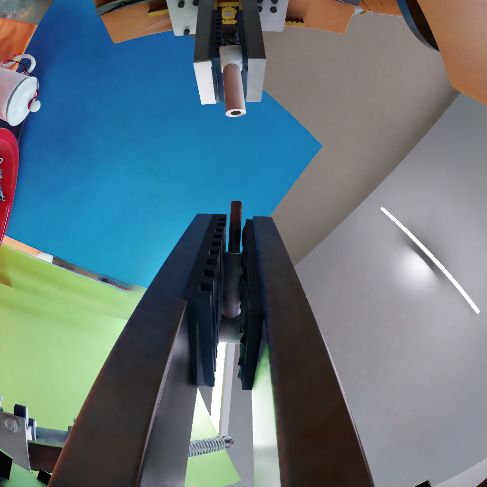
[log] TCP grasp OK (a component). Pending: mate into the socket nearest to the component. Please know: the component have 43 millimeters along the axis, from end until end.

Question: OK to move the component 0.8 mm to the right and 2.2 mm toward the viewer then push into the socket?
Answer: Not yet. That move goes the wrong way. Swing the component's rear end 5.8° to the right, pivoting on its leading end. Move the component 0.8 mm to the right and 2.2 mm away from the viewer. Then push it straight in.

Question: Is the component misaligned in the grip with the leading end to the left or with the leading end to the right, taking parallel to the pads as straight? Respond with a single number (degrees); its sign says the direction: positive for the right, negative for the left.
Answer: 0.4

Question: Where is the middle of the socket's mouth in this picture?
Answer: (235, 112)

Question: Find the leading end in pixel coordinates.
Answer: (236, 200)

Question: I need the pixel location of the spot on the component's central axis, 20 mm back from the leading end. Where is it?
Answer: (233, 270)

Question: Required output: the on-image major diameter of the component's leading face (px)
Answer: 11

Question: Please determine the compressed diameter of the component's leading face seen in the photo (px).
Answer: 1

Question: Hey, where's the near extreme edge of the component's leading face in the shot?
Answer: (236, 199)

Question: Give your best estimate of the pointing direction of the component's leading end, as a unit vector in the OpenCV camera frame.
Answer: [0.06, -1.00, -0.07]

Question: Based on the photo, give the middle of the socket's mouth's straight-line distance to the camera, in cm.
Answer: 7.8 cm

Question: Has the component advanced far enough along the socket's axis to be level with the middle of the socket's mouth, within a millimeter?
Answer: No

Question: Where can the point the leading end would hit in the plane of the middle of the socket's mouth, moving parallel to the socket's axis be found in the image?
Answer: (233, 109)

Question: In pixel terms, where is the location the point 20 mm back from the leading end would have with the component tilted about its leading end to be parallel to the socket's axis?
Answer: (239, 270)

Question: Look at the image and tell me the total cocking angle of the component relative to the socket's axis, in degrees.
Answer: 5.8
